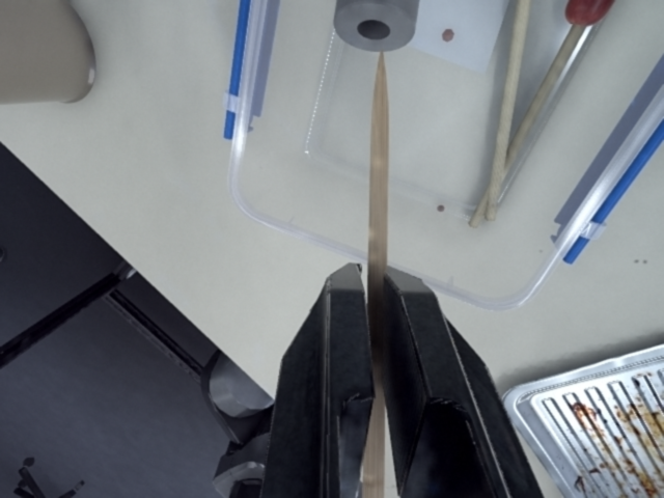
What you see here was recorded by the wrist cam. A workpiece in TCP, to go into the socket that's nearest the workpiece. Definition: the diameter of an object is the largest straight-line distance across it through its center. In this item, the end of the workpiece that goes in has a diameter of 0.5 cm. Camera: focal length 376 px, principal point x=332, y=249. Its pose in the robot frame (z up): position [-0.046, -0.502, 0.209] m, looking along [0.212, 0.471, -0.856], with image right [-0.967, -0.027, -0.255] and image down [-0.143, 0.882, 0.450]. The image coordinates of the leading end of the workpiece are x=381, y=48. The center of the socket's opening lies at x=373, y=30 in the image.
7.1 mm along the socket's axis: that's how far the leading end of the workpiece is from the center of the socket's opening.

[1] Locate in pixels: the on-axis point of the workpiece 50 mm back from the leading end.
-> x=378, y=214

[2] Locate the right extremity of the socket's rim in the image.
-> x=390, y=32

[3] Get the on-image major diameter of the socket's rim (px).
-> 33 px

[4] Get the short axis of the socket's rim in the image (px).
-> 20 px

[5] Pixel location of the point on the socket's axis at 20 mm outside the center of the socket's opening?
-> x=363, y=96

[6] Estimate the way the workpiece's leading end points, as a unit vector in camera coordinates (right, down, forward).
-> [0.04, -0.98, 0.19]

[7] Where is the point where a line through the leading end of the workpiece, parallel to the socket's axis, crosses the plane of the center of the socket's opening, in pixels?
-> x=385, y=24

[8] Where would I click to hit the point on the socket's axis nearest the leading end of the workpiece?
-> x=370, y=53

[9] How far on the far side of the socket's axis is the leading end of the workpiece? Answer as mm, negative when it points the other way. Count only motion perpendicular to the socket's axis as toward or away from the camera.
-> -3.6

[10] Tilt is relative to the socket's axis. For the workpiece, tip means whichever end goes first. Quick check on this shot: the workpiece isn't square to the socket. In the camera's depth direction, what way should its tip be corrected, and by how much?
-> Toward the camera, 11°

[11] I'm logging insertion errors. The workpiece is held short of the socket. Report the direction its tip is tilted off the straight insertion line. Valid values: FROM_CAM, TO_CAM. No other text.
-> FROM_CAM

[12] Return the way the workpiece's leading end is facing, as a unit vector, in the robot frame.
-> [0.14, -0.78, -0.61]

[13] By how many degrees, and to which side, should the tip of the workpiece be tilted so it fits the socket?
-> 6° to the right

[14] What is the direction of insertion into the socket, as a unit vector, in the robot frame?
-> [0.00, -0.88, -0.48]

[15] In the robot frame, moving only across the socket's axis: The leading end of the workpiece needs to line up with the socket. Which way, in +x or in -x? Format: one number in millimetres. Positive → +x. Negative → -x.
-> 3.7
